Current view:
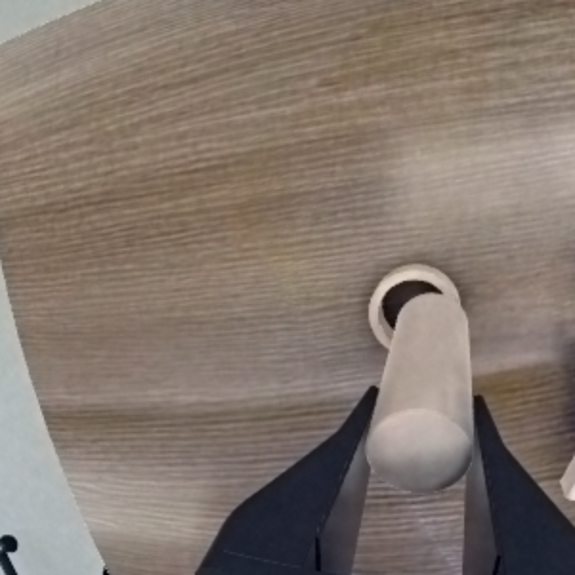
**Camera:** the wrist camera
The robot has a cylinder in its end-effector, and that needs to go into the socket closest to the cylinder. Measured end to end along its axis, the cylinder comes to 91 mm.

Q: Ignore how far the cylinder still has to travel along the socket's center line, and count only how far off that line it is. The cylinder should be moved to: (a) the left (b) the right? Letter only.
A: a

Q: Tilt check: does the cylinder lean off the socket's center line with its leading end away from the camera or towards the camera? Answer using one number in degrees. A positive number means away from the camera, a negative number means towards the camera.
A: -6.4

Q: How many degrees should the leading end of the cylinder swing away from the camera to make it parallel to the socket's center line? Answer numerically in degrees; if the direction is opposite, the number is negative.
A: +6.4

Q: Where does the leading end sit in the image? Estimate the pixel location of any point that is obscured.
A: [432, 326]

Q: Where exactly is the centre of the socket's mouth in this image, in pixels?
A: [414, 314]

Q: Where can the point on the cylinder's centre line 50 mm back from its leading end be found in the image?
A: [427, 383]

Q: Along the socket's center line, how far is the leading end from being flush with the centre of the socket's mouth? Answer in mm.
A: Can't tell exactly from this far: roughly 0 to 26 mm. A closer look would settle it.

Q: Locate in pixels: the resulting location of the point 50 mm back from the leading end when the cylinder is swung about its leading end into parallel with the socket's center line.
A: [427, 368]

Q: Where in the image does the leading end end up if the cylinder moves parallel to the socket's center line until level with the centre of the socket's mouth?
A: [433, 316]
